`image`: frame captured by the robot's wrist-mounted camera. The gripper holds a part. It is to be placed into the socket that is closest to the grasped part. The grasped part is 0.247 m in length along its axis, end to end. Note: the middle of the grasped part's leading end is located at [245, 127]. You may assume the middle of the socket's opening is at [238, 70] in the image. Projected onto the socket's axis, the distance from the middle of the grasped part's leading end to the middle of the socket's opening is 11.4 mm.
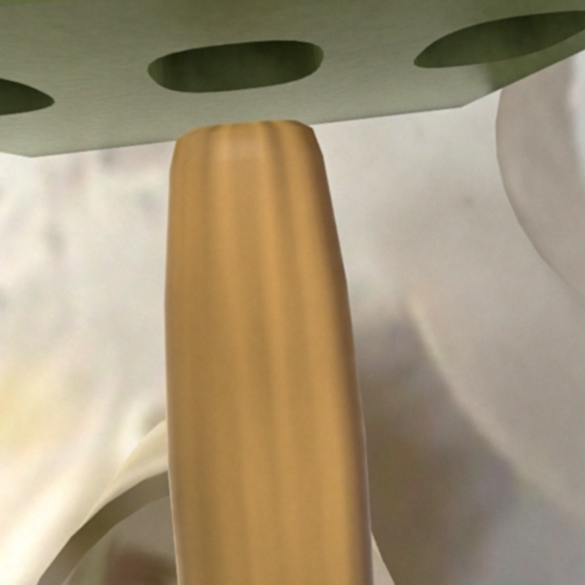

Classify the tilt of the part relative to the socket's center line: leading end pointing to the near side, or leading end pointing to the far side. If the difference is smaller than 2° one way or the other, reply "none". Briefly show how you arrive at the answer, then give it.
If it were straight, the part would be seen about 80° from end-on
It's seen about 84° from end-on
Its tail end leans 84 - 80 = 4° to the far side, so its leading end points to the near side
=> near side
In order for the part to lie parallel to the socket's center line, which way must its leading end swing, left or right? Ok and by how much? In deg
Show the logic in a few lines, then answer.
Leading end at [245, 127]
50 mm back along its center line: [270, 462]
If it were straight, that would be at [282, 477]
The difference has a component of 10.3 px left
At about 7.02 px/mm, that's 10.3 / 7.02 = 1.5 mm
Its tail end leans asin(1.5 / 50) = 2° that way, so its leading end points right
=> 2° left
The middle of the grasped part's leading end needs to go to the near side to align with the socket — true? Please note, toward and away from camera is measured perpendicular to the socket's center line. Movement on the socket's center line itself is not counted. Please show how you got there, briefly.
Leading end at [245, 127], socket at [238, 70]
Gap along the axis ≈ 11.4 mm
Pushed straight in, it lands at [239, 64]
Its miss has a component of 5.9 px to the near side
Scale that way ≈ 1.77 px/mm
Offset = 5.9 / 1.77 = 3.3 mm
=> no
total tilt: 4°
